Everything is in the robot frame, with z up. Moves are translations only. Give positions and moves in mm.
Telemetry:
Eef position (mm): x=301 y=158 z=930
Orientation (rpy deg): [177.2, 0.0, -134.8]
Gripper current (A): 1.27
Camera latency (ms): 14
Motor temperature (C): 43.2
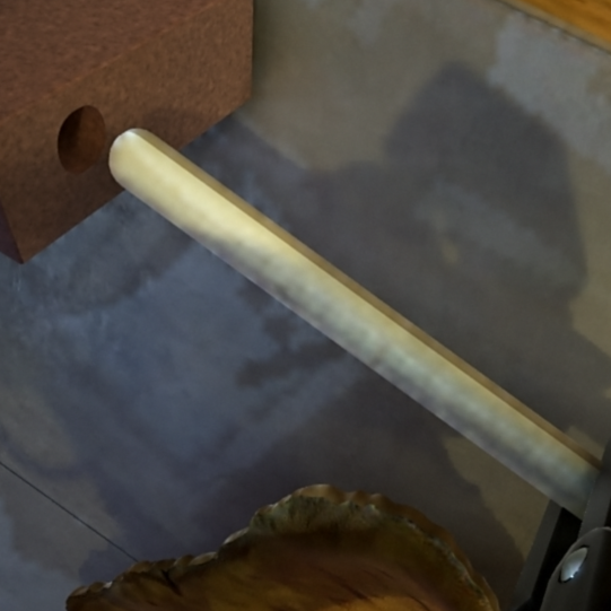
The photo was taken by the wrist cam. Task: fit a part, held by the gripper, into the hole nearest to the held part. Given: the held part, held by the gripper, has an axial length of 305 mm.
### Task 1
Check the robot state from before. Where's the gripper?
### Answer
x=301 y=158 z=930
